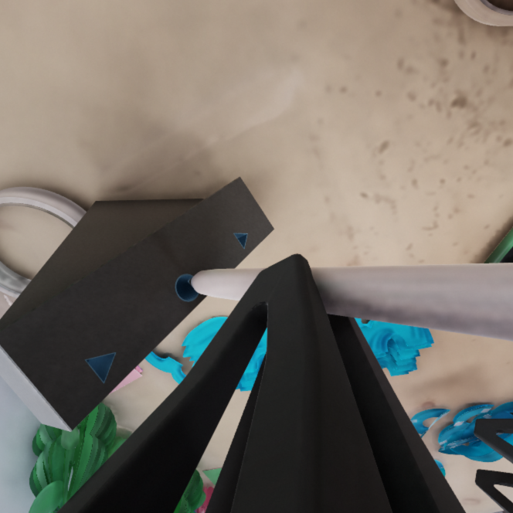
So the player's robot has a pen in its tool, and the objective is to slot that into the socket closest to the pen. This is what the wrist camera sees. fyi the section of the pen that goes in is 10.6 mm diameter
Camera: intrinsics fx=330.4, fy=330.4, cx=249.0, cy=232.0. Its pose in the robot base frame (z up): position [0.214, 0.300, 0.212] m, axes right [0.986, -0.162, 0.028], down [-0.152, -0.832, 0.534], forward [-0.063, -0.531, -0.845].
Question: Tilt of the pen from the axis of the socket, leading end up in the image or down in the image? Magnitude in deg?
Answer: Up, 9°

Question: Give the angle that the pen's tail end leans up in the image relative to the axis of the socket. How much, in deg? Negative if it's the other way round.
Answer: -9

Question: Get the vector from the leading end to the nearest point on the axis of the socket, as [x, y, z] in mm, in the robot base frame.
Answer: [0.1, -1.7, 1.9]

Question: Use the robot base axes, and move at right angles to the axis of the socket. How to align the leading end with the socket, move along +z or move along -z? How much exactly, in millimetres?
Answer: +z, 2 mm

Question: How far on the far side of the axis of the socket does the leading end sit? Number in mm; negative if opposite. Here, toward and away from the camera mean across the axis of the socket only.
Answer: +1

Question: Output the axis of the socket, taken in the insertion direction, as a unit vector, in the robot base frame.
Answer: [-0.74, -0.52, -0.42]

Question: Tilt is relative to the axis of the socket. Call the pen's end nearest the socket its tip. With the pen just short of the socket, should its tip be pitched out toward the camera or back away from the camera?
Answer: Out toward the camera

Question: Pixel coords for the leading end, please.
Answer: (189, 281)

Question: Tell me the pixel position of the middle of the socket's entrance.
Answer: (187, 287)

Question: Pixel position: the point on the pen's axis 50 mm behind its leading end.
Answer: (244, 284)

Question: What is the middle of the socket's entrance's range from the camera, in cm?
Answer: 15.6 cm

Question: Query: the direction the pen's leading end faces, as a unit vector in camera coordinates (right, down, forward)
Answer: [-0.52, 0.10, 0.85]

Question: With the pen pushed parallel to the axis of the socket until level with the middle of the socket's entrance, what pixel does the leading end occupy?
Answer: (186, 282)

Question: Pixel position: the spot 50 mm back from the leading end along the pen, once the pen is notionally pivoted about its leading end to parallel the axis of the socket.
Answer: (264, 249)
